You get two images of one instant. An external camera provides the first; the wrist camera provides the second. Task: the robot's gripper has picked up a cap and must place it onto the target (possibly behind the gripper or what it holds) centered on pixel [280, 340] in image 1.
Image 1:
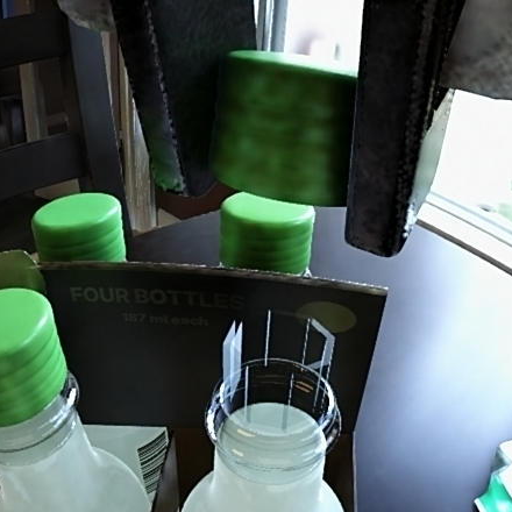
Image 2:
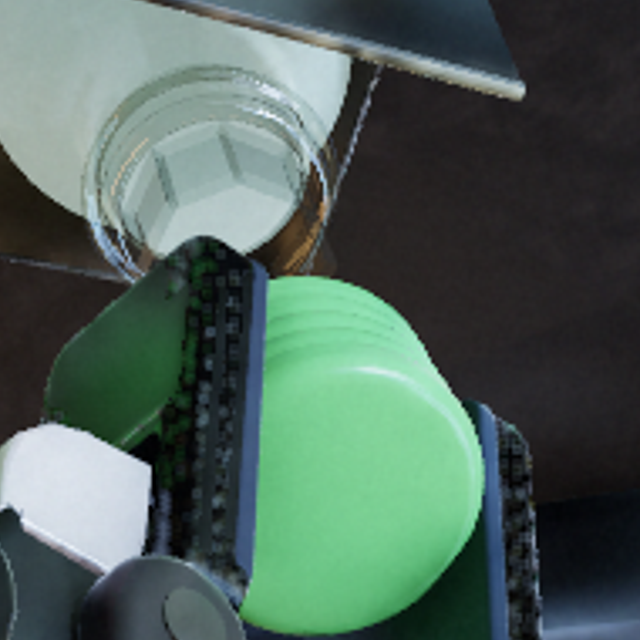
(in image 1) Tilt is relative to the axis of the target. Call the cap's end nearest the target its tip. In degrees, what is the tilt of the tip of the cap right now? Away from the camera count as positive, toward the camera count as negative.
-1.8°
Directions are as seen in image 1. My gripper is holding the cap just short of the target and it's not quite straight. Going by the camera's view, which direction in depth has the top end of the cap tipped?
Away from the camera
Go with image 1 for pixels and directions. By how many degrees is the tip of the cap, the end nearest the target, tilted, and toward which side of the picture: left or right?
3.9° to the left
